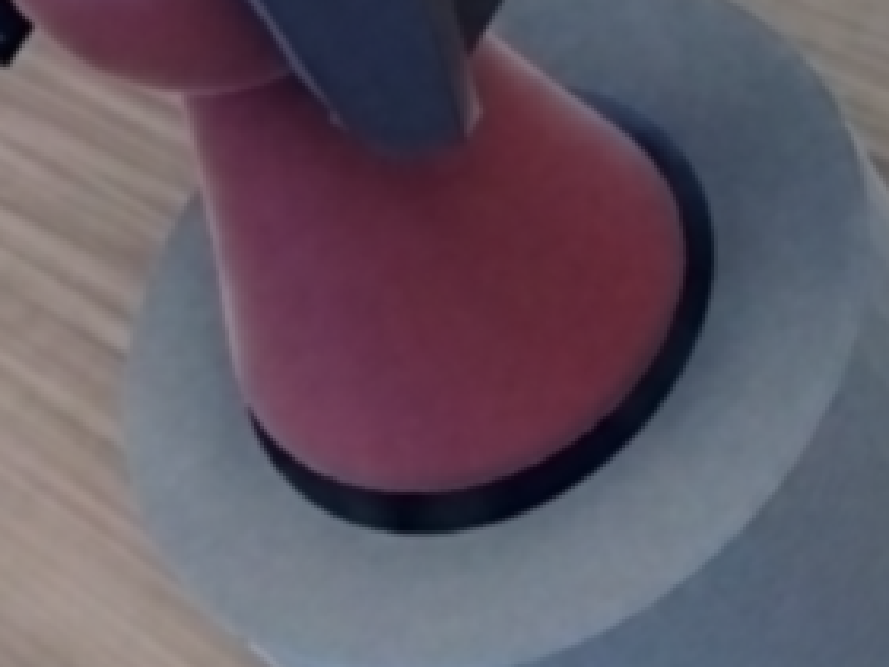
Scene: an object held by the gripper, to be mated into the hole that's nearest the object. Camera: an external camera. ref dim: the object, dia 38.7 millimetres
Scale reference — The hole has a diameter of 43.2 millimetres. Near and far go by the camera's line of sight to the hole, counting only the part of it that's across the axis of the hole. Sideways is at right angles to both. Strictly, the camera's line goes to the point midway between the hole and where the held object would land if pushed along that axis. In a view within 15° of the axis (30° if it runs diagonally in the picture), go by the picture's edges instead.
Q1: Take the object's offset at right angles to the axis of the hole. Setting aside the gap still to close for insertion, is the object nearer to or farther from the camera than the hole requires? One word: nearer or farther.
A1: nearer

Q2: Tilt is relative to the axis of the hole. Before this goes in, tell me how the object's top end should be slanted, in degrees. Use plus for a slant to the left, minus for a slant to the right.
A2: +7.6°
